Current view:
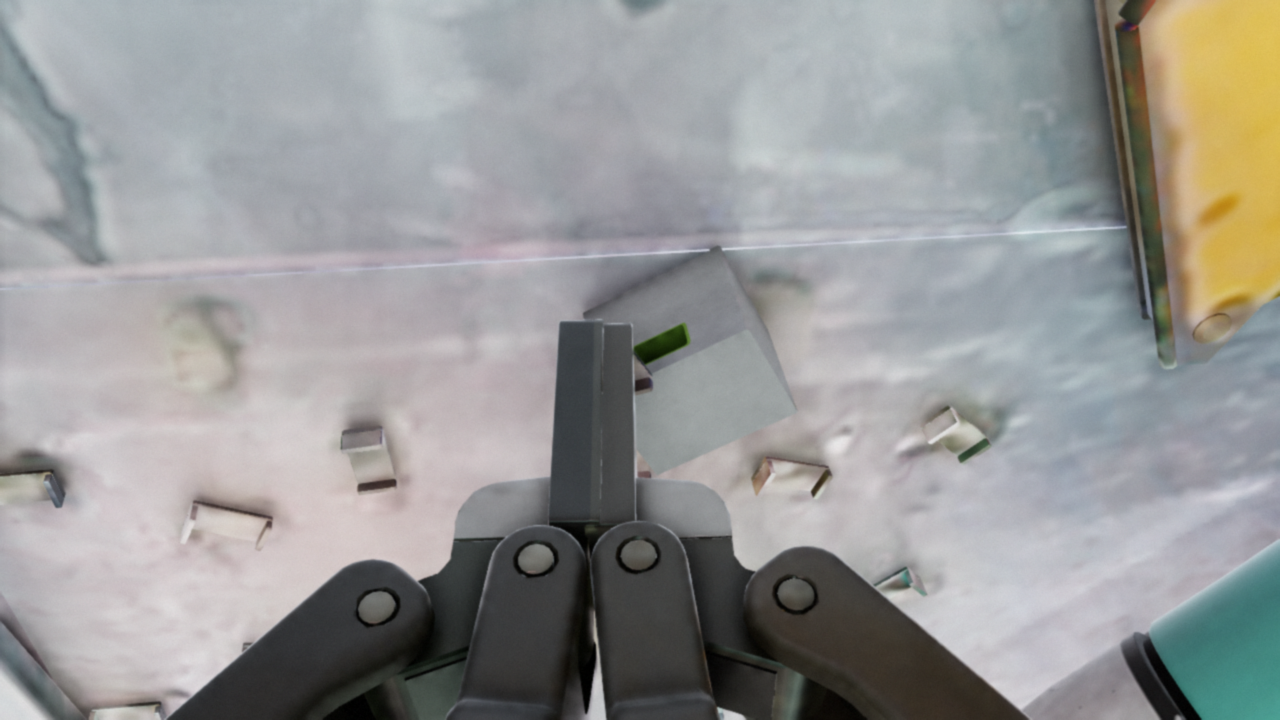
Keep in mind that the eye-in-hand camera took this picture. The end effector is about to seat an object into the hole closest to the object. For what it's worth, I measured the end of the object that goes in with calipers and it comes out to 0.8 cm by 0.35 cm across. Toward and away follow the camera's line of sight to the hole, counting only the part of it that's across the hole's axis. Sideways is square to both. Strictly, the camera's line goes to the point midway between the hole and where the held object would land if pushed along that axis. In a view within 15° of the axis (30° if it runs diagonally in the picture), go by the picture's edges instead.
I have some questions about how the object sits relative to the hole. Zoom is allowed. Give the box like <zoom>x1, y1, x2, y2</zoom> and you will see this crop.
<zoom>540, 290, 770, 520</zoom>
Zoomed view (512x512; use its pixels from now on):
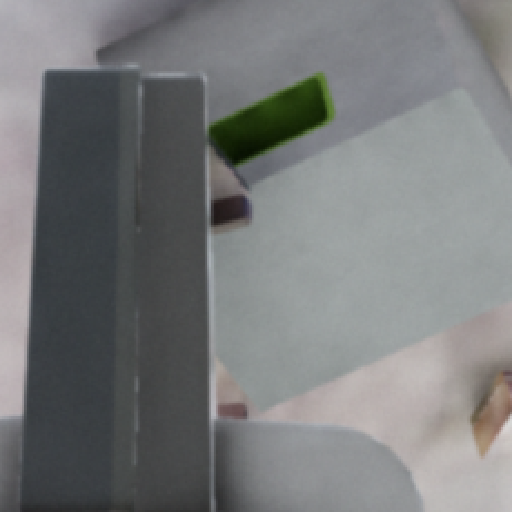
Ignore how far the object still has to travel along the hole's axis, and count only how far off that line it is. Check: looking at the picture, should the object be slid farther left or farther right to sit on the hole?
Farther right
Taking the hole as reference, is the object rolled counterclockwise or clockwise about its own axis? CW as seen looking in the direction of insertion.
clockwise
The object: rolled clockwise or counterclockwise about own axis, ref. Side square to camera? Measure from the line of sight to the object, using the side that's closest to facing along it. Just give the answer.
clockwise
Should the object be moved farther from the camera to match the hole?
Yes
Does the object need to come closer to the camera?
No.
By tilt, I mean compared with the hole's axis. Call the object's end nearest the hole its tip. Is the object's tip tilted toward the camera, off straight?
No.
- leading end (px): x=204, y=218
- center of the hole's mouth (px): x=268, y=124
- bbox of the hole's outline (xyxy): [207, 75, 330, 172]
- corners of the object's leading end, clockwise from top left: x=156, y=211, x=252, y=186, x=253, y=225, x=155, y=250
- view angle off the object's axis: 40°
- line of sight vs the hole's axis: 49°
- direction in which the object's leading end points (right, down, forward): [0.41, 0.52, 0.75]
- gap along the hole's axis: 1.8 mm
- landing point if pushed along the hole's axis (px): x=214, y=232
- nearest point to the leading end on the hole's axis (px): x=257, y=109
